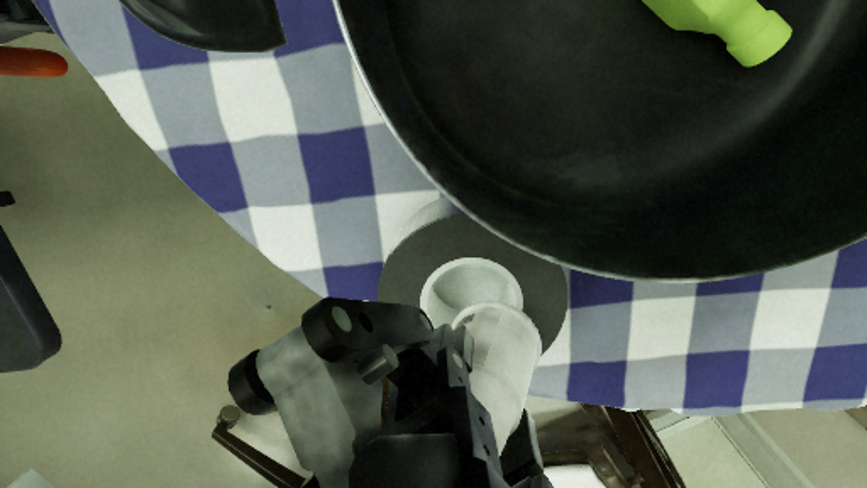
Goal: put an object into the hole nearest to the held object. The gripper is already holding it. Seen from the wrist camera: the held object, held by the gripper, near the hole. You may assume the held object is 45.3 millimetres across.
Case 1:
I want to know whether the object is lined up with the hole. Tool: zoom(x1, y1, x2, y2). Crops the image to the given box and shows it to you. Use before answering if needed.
zoom(360, 200, 570, 410)
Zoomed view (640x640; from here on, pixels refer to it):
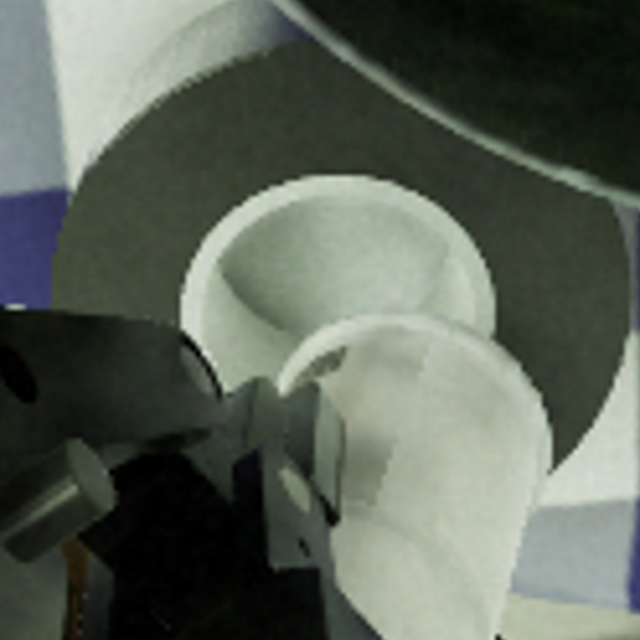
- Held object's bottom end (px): (408,433)
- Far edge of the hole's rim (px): (350,435)
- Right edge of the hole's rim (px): (473,306)
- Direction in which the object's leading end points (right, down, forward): [0.30, -0.27, 0.92]
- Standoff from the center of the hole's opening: 28.2 mm
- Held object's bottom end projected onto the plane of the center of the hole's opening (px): (394,346)
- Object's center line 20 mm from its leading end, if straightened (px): (419,510)

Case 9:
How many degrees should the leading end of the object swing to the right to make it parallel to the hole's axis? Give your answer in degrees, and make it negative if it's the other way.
-14

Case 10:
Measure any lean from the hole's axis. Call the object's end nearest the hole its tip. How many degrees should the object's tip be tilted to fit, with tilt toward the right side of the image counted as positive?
-14°

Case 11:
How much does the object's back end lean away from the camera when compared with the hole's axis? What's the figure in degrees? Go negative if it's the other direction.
-6

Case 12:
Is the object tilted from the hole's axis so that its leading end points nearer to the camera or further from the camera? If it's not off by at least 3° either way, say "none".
Further

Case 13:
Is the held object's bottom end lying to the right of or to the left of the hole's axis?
Right

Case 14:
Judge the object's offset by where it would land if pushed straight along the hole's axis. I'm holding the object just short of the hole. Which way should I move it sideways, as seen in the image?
Left.

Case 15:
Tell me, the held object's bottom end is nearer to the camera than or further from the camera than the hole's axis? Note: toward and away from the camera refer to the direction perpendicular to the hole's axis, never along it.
Further

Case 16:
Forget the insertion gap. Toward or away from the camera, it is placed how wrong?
Too far away from the camera
